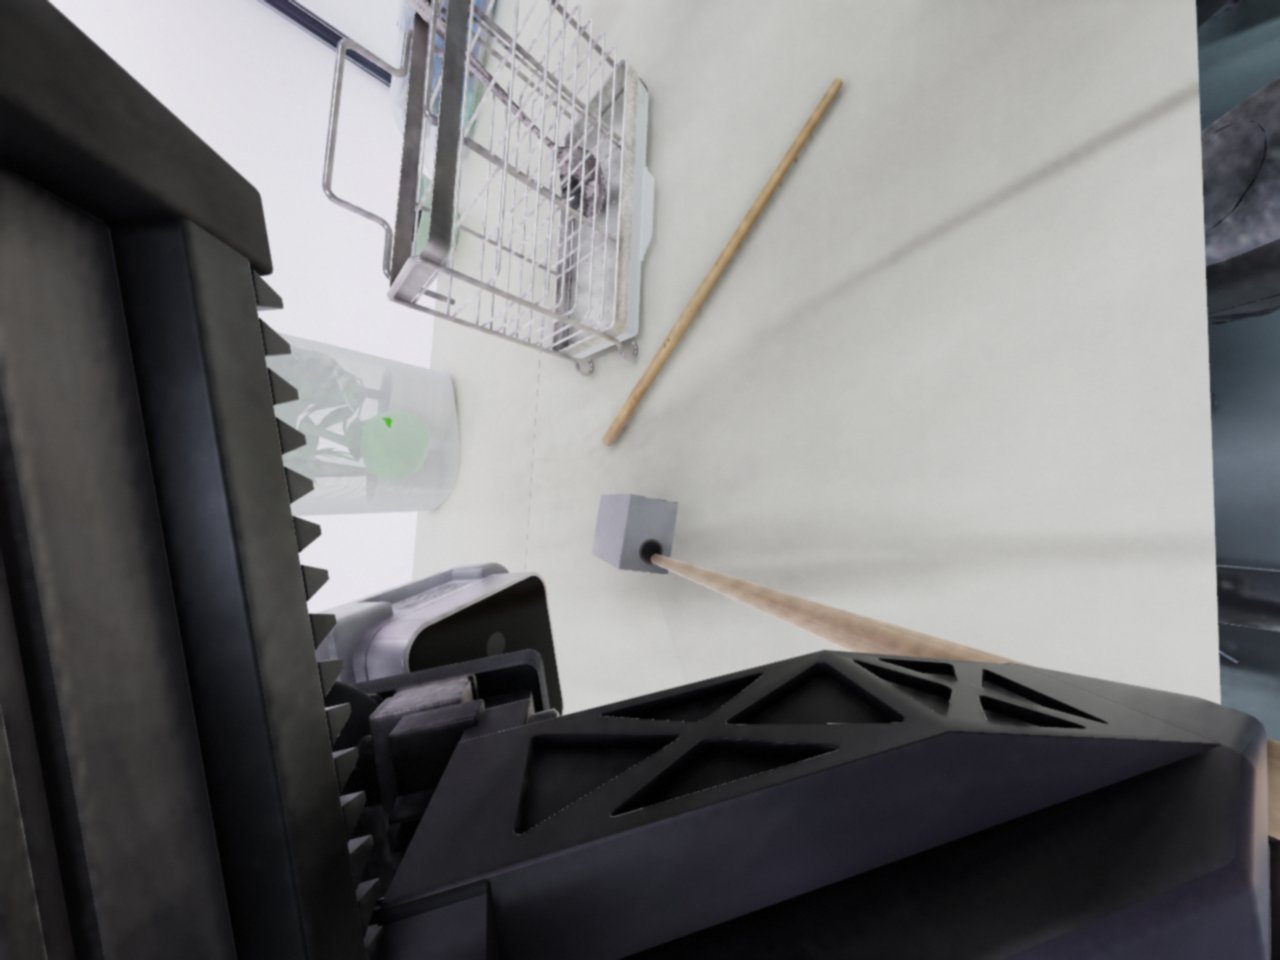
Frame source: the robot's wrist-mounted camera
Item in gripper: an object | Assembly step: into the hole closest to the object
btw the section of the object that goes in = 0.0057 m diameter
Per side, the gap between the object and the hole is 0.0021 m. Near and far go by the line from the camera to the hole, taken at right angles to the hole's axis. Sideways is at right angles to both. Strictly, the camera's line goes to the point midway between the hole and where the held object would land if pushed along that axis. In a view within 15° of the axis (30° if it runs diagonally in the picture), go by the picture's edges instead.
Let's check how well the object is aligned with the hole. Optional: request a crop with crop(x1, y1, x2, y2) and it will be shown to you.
crop(610, 500, 710, 600)
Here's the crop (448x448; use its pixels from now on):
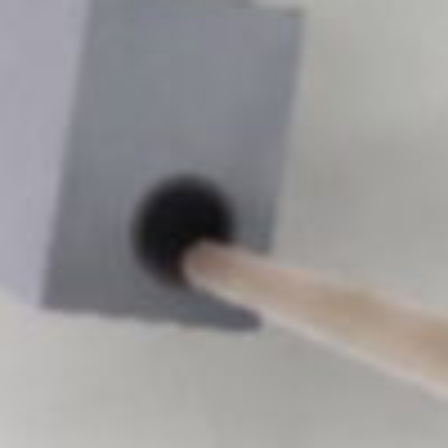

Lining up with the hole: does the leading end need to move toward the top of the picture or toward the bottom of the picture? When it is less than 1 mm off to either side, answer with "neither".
up

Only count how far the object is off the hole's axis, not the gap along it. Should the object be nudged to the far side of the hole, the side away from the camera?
No

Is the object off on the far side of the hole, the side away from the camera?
Yes

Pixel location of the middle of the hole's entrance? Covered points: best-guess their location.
(184, 230)

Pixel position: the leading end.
(202, 263)

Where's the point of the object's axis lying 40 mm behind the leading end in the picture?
(377, 327)

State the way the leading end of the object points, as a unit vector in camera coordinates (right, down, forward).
[-0.34, 0.05, 0.94]

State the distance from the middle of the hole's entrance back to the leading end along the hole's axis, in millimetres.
3 mm

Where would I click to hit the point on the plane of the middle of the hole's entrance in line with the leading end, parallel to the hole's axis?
(190, 258)

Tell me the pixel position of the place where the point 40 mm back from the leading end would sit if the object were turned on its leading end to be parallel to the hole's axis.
(378, 331)
